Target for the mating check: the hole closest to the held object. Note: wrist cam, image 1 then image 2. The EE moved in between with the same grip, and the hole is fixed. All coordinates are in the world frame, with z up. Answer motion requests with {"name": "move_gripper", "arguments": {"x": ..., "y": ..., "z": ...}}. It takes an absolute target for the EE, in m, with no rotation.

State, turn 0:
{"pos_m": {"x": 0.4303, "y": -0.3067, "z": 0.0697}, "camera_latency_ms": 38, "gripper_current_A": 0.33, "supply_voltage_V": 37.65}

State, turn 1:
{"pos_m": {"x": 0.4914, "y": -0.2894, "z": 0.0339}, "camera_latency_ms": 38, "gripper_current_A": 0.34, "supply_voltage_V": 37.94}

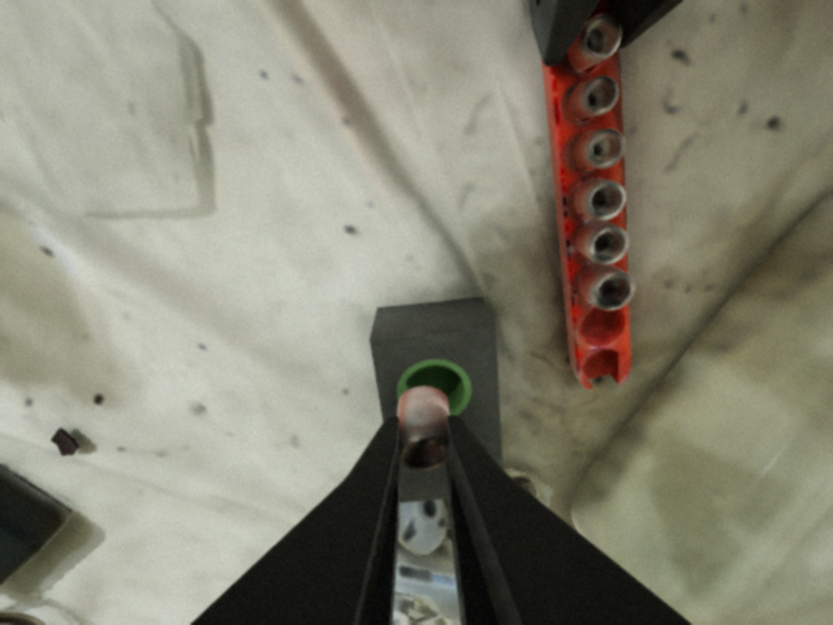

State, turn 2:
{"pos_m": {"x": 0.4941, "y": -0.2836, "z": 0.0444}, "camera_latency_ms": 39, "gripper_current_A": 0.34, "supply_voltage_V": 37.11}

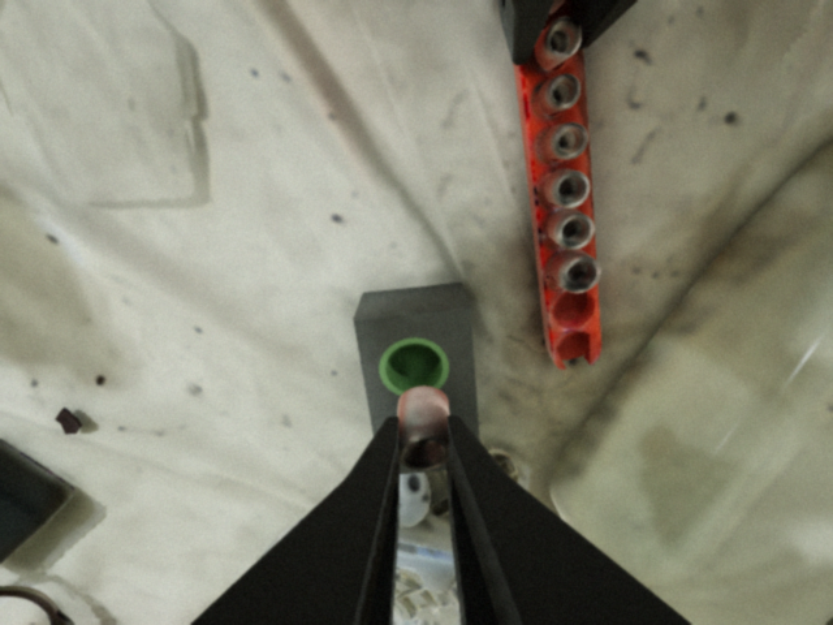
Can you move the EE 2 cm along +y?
{"name": "move_gripper", "arguments": {"x": 0.4941, "y": -0.2636, "z": 0.0444}}
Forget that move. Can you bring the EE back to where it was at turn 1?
{"name": "move_gripper", "arguments": {"x": 0.4914, "y": -0.2894, "z": 0.0339}}
